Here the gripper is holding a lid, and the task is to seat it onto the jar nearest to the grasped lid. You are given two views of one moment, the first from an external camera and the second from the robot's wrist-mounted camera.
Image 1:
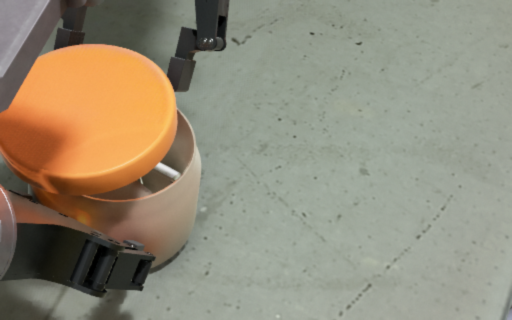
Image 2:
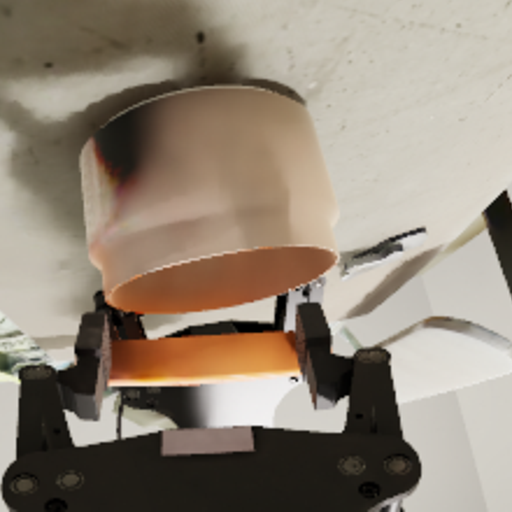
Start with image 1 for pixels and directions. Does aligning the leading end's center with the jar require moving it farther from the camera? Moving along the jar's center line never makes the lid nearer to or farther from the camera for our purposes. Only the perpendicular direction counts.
yes
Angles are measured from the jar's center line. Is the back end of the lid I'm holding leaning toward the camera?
Yes.
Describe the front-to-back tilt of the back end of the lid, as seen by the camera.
Leaning toward the camera
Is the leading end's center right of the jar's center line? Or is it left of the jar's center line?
left
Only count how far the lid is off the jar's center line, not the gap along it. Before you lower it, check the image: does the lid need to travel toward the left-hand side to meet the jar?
No
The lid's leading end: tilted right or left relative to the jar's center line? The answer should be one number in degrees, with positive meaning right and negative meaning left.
8
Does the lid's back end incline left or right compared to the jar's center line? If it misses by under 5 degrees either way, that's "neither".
left
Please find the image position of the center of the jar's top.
x=116, y=141
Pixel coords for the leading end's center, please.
x=87, y=124
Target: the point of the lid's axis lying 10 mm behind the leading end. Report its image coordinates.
x=84, y=111
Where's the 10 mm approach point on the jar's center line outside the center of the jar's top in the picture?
x=116, y=128
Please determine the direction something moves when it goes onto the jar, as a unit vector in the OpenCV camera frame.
[-0.12, 0.67, 0.73]
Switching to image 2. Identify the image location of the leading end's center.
x=203, y=345
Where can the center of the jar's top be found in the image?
x=224, y=285
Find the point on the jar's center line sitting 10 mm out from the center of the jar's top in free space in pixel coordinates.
x=229, y=311
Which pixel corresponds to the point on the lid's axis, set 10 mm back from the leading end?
x=204, y=372
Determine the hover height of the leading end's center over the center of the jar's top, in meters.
0.0188
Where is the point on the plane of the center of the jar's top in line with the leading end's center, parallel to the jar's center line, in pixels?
x=194, y=297
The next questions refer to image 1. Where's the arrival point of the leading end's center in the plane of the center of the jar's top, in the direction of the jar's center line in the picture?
x=86, y=150
